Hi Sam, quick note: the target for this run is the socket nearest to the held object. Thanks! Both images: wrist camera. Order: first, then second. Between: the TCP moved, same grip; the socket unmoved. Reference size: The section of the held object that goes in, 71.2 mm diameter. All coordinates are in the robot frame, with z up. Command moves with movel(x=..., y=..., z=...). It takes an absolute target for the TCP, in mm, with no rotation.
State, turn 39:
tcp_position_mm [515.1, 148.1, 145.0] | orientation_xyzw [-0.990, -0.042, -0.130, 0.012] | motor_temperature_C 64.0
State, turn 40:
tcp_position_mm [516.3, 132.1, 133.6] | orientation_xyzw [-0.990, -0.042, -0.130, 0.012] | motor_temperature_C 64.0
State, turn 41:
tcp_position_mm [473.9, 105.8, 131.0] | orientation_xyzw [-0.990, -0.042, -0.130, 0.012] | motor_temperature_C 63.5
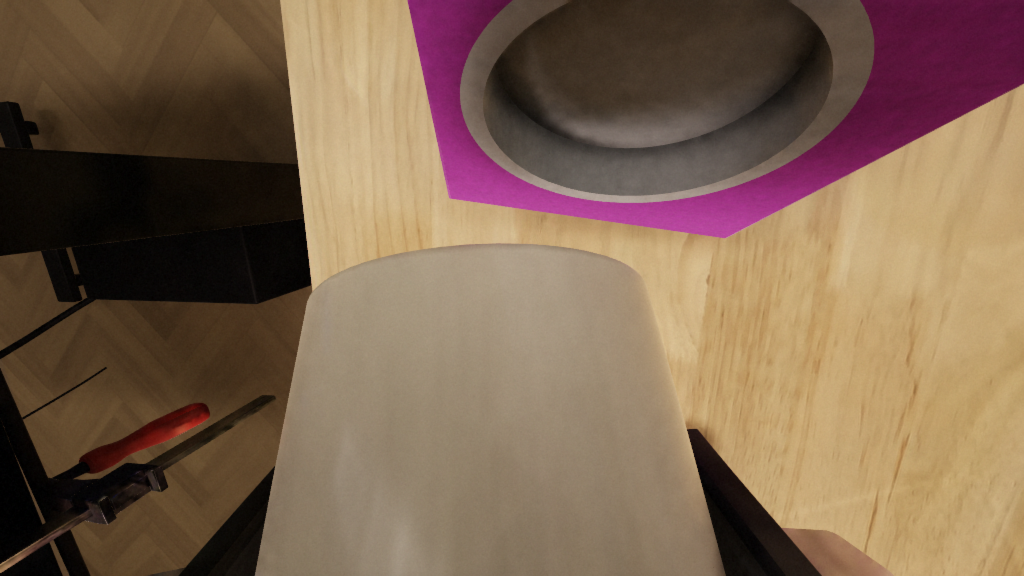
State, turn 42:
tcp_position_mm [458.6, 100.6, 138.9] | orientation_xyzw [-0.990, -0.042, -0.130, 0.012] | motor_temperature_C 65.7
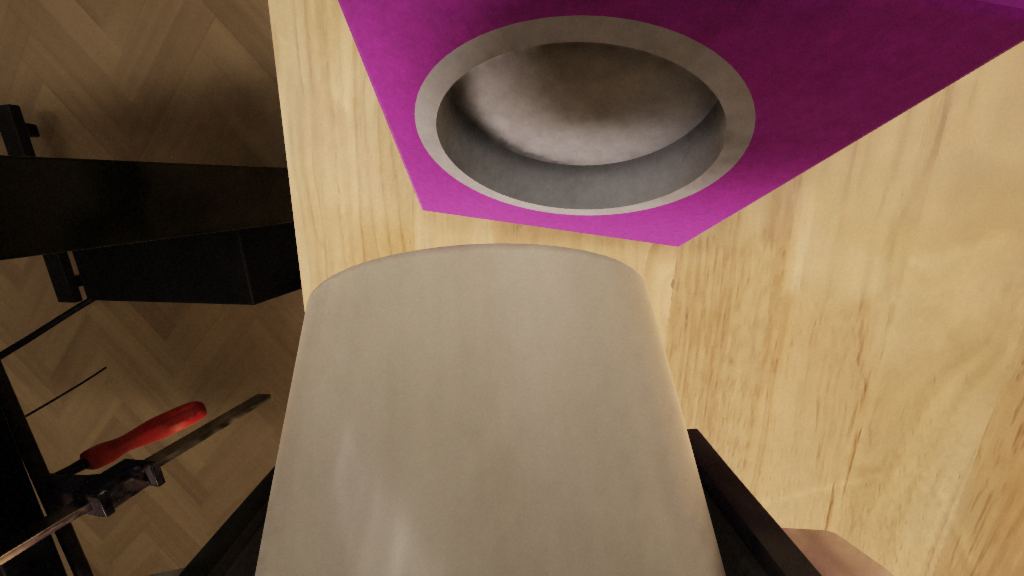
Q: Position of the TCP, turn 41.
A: [473.9, 105.8, 131.0]
